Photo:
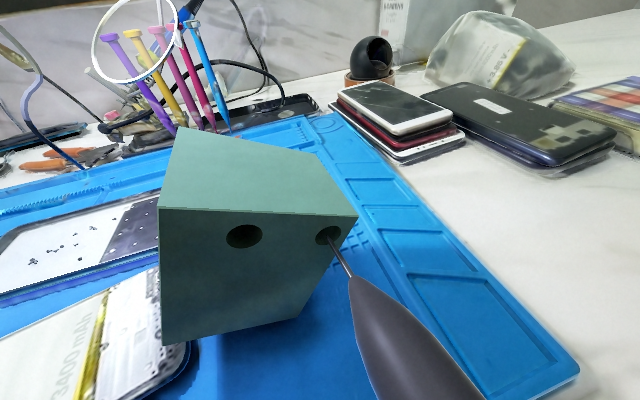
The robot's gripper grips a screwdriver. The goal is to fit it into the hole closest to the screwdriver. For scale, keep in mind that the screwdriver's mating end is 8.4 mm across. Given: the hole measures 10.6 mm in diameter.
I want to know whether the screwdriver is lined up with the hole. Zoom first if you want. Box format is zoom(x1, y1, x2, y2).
zoom(250, 200, 400, 350)
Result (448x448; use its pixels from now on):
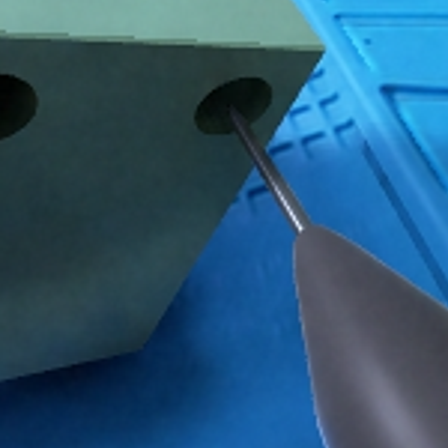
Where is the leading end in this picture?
(228, 107)
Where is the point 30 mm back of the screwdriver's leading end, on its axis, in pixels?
(346, 295)
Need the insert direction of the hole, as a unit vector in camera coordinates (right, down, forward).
[-0.35, -0.62, 0.70]
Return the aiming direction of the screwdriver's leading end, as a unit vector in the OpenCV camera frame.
[-0.29, -0.36, 0.89]
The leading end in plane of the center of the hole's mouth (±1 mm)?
yes
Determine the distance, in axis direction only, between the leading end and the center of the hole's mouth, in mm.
0.7 mm
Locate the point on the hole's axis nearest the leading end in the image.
(236, 111)
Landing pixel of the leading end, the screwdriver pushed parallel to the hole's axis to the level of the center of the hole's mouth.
(226, 102)
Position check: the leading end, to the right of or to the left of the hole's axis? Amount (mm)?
left, 0.6 mm
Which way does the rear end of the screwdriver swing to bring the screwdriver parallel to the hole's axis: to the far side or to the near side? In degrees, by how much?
far side, 19 deg
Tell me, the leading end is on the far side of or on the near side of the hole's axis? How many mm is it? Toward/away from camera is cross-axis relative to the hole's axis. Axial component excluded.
near side, 1.6 mm
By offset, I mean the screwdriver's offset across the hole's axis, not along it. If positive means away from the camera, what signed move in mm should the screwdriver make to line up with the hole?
+1.6 mm
